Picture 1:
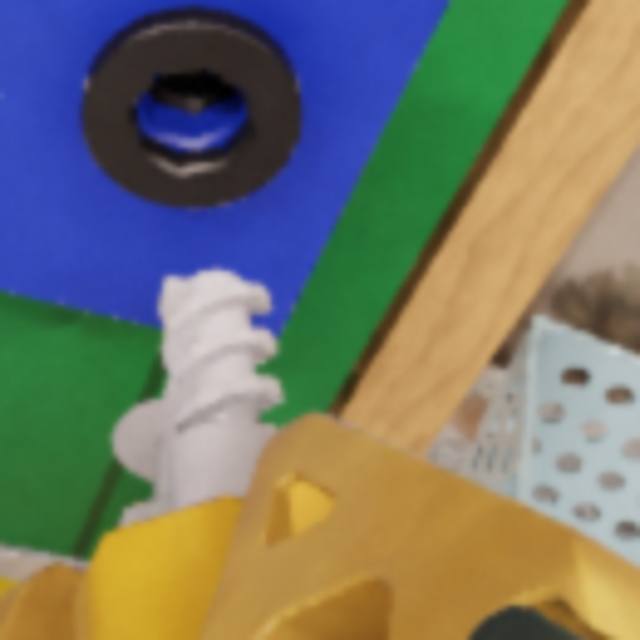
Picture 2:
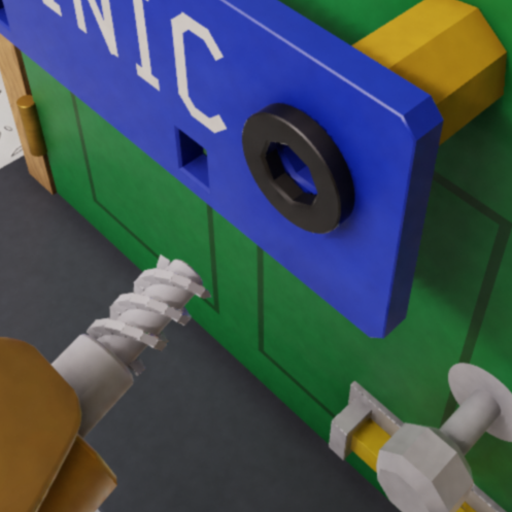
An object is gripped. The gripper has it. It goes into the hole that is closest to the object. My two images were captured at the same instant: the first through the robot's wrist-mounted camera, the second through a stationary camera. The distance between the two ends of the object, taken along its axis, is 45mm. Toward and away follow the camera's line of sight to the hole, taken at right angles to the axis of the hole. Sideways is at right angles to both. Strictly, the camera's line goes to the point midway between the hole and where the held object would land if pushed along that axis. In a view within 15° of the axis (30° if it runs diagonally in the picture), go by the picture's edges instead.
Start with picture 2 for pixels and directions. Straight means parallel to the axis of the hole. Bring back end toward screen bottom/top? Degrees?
Toward screen top, 10.4°
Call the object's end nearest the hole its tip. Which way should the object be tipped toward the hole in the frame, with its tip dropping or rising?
dropping
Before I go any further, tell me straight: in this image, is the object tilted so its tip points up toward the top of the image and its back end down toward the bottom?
Yes
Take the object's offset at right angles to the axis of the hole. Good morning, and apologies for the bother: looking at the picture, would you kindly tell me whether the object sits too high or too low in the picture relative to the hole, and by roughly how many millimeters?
Too low, by 3 mm
